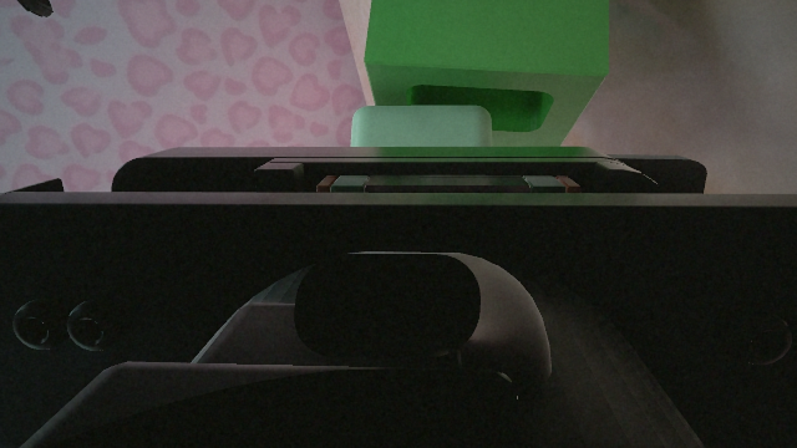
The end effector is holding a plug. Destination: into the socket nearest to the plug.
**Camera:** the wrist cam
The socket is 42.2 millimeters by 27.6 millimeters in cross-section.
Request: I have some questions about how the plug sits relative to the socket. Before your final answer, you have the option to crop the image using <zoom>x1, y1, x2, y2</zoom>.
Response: <zoom>270, 0, 690, 420</zoom>
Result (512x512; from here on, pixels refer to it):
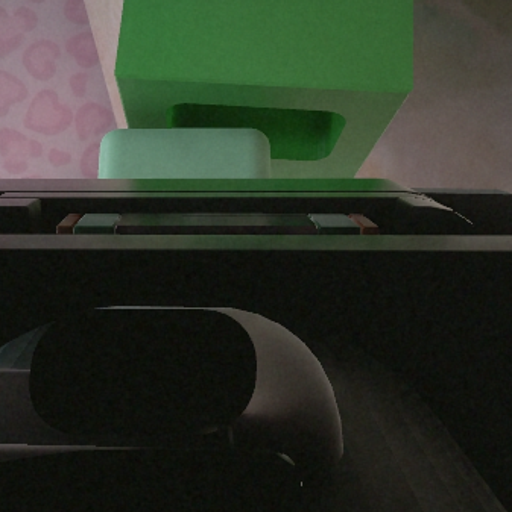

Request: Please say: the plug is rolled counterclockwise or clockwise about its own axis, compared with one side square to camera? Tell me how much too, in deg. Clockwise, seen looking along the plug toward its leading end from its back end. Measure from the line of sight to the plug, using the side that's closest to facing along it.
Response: counterclockwise, 1 deg

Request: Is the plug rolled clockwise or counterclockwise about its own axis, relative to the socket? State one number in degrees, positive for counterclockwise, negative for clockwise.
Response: -1

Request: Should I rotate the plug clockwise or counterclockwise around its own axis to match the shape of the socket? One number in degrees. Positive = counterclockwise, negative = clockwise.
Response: 1

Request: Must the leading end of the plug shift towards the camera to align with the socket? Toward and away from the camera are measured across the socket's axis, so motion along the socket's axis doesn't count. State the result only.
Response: yes

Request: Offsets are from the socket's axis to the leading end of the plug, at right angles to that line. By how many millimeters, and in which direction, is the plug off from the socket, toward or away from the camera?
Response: 5 mm away from the camera

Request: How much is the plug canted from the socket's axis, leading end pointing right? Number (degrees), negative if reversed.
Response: -5

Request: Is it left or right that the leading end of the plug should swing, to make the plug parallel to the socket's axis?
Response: right

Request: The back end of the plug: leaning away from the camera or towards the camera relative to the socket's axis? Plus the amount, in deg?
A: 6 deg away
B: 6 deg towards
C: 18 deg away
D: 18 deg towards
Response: B
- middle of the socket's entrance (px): (251, 134)
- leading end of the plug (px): (184, 152)
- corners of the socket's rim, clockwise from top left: (163, 101), (351, 112), (326, 162), (169, 152)
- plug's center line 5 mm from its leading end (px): (184, 169)
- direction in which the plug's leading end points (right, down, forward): [0.03, -0.94, 0.33]
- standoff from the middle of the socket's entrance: 4 mm
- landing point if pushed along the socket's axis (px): (185, 138)
